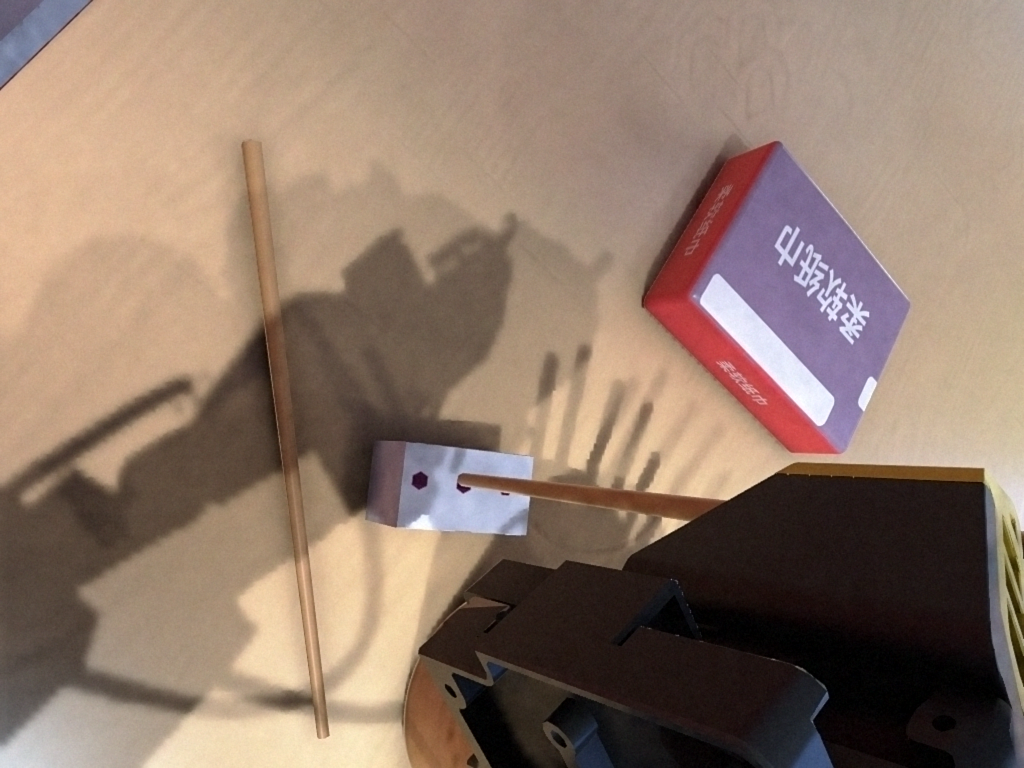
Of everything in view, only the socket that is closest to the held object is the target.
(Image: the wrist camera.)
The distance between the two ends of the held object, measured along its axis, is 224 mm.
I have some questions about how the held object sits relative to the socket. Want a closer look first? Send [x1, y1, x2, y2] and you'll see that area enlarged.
[410, 420, 510, 520]
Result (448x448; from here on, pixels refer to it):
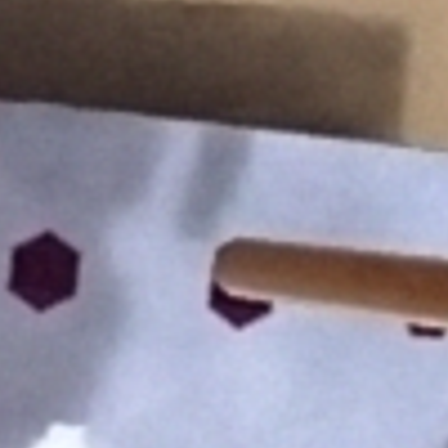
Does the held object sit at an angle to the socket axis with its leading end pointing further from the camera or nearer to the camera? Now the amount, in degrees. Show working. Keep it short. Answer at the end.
If it were straight, the held object would be seen about 27° from end-on
It's seen about 31° from end-on
Its rear end leans 31 - 27 = 4° further from the camera, so its leading end points nearer to the camera
=> 4 degrees nearer
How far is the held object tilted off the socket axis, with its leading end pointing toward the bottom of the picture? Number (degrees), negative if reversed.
-1
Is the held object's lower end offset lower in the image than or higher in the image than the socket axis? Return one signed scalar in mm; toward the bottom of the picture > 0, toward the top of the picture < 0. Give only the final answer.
-1.9
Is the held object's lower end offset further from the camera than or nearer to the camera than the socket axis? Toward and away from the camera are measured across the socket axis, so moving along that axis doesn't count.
Nearer
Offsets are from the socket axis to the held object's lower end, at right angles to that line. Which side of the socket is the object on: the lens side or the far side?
the lens side
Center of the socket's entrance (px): [242, 289]
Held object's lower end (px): [234, 265]
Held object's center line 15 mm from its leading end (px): [334, 278]
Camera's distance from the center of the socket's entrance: 32.1 cm
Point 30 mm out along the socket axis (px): [418, 311]
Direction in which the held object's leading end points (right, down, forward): [-0.56, 0.03, 0.83]
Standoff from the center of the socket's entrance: 9.5 mm
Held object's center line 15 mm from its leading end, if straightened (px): [321, 275]
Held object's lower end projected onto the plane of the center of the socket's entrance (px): [183, 260]
